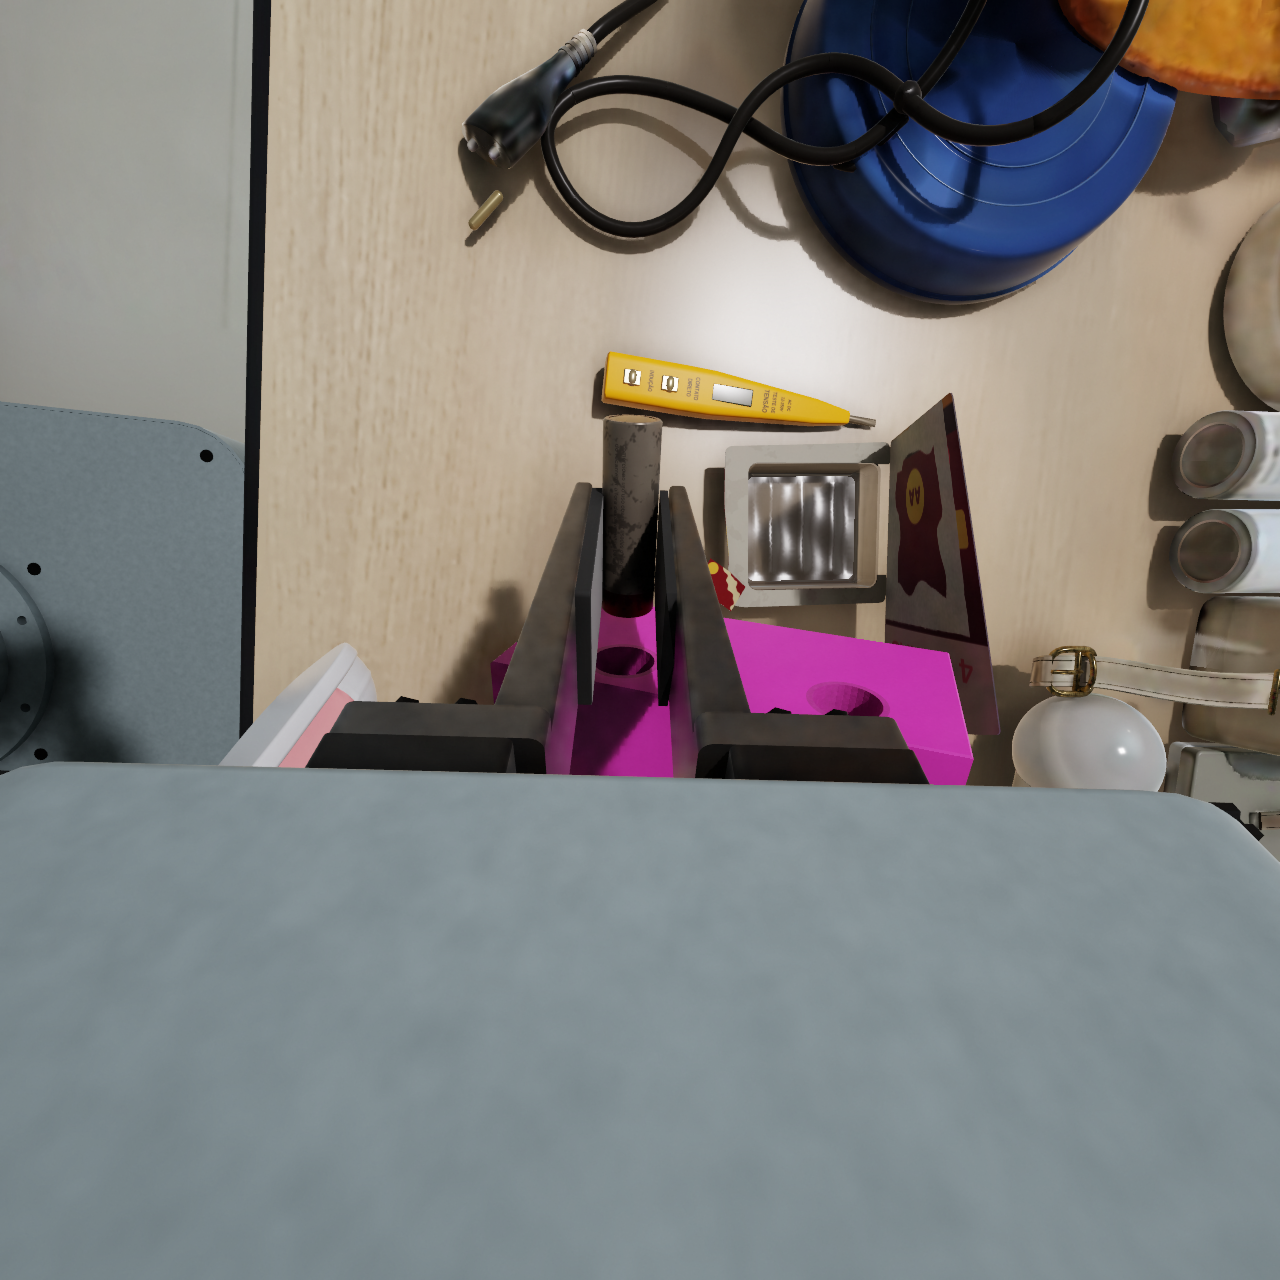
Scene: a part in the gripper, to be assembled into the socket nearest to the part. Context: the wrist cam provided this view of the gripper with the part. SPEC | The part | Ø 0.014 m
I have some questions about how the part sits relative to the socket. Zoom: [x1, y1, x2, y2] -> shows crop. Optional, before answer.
[440, 420, 780, 760]
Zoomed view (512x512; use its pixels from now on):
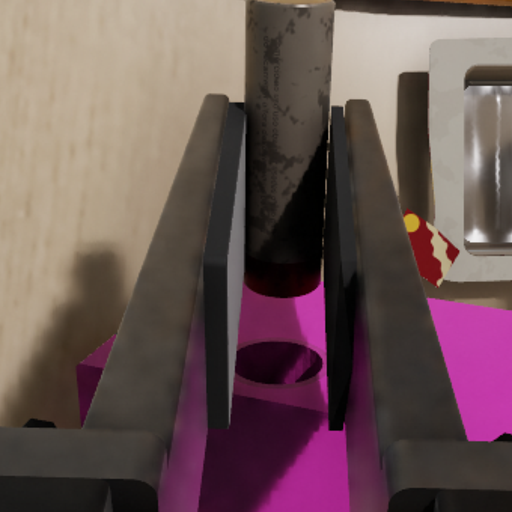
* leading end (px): [281, 288]
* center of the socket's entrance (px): [276, 361]
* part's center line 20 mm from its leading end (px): [284, 182]
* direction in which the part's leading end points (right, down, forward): [-0.04, 0.89, 0.46]
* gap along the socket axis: 1.40 cm
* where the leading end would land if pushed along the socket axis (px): [280, 357]
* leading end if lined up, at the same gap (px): [277, 292]
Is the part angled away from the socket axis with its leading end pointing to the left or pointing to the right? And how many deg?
1 deg left
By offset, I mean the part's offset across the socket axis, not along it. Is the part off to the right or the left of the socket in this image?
The right
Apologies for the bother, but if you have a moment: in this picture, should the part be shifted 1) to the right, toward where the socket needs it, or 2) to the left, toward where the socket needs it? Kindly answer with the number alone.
2
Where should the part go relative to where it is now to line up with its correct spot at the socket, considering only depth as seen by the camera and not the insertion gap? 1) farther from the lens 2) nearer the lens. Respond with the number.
2
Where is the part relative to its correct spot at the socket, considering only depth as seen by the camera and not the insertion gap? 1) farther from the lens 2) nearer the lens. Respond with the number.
1
